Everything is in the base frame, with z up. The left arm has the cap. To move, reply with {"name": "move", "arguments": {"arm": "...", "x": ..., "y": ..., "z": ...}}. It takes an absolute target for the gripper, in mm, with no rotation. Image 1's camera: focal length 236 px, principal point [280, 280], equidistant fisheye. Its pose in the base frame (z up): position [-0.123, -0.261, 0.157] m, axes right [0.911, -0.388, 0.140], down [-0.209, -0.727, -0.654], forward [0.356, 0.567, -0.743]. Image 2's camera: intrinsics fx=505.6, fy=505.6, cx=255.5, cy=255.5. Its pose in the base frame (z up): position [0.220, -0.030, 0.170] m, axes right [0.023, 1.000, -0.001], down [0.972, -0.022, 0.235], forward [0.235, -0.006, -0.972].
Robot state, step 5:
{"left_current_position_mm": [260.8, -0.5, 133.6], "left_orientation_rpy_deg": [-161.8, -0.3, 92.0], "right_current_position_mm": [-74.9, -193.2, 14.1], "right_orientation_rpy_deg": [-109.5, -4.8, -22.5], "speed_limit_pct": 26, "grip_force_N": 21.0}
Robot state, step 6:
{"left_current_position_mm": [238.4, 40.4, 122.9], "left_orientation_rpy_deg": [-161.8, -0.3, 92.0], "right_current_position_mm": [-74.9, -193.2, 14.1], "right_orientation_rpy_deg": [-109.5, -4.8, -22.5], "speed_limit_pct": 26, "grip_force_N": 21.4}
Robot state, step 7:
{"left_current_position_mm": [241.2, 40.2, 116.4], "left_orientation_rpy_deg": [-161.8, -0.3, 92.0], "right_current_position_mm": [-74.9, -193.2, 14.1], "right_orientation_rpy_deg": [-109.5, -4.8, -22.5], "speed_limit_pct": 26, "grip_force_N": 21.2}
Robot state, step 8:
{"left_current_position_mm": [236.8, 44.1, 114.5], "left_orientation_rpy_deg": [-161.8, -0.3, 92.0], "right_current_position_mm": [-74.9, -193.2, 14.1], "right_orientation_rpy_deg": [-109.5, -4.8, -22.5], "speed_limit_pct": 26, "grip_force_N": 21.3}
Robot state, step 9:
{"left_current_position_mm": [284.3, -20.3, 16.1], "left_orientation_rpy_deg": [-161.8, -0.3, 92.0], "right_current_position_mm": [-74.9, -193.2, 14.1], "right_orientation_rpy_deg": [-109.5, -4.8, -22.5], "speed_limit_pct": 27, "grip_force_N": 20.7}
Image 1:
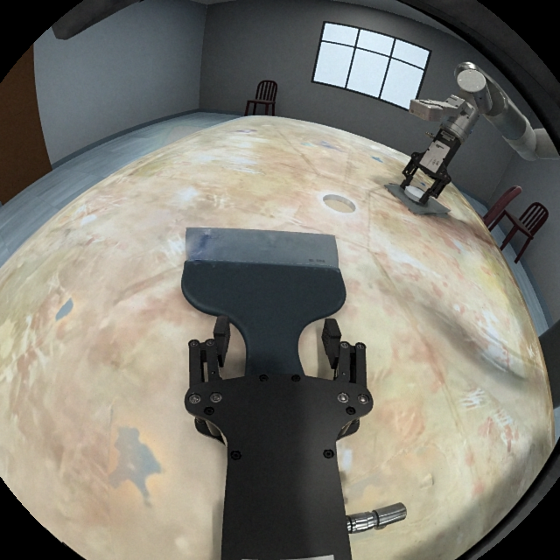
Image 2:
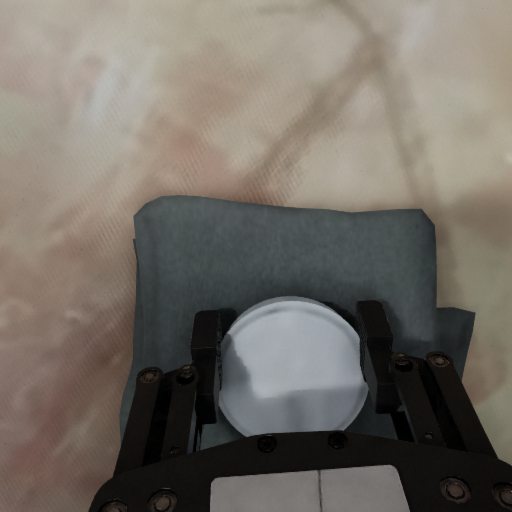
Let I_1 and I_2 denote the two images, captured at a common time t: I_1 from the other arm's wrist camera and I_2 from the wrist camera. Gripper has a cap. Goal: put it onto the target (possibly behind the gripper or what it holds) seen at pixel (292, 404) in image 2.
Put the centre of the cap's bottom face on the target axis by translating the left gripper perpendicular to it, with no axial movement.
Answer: {"name": "move", "arguments": {"arm": "left", "x": 301.6, "y": -19.0, "z": 16.1}}
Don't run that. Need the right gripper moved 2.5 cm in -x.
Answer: {"name": "move", "arguments": {"arm": "right", "x": -99.9, "y": -193.2, "z": 14.1}}
